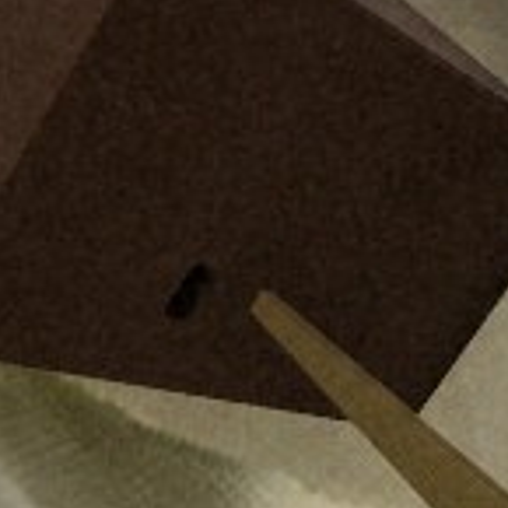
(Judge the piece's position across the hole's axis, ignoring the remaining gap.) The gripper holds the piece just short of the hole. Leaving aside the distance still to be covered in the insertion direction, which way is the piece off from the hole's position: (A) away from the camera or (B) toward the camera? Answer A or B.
B
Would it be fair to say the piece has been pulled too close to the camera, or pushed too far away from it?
pulled
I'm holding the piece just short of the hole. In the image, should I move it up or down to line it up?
down
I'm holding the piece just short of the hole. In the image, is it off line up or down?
up
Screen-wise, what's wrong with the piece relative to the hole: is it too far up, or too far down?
It's too far up on the screen.
